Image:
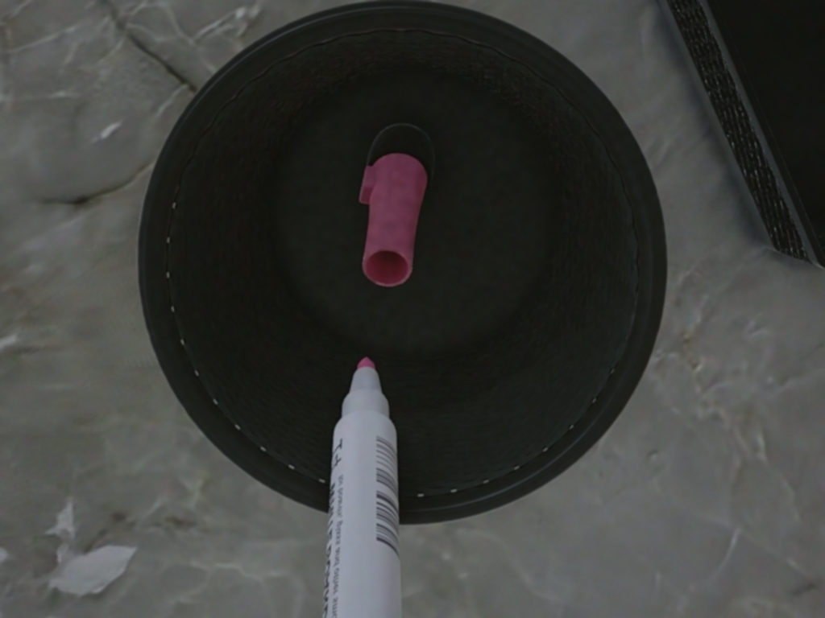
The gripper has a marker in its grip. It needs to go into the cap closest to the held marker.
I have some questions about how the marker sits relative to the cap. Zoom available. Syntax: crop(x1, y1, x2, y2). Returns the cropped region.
crop(230, 160, 570, 500)
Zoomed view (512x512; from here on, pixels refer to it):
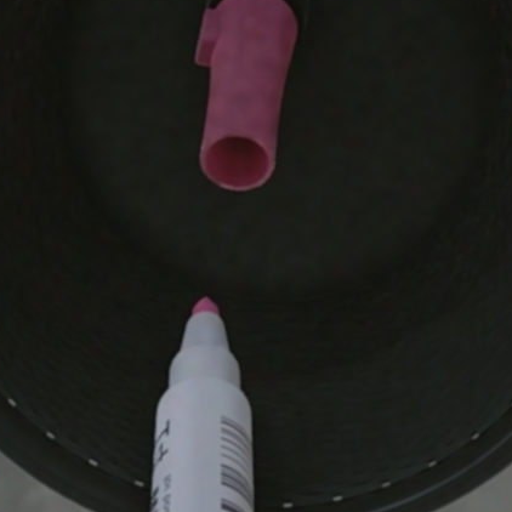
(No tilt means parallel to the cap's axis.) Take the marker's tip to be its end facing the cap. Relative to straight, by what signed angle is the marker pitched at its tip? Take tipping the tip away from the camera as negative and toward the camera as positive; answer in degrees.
-11°
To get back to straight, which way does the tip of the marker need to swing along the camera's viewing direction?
Toward the camera
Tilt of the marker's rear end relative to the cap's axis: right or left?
right
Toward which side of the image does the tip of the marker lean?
Left
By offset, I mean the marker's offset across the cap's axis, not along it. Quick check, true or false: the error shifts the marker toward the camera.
False
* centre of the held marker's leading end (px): x=205, y=299
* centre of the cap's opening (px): x=237, y=161
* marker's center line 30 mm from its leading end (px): x=203, y=445
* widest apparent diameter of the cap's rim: 64 px
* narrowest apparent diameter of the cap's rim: 50 px
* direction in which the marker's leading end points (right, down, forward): [-0.03, -0.50, 0.87]
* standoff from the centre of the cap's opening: 27.5 mm
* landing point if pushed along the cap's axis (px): x=223, y=169
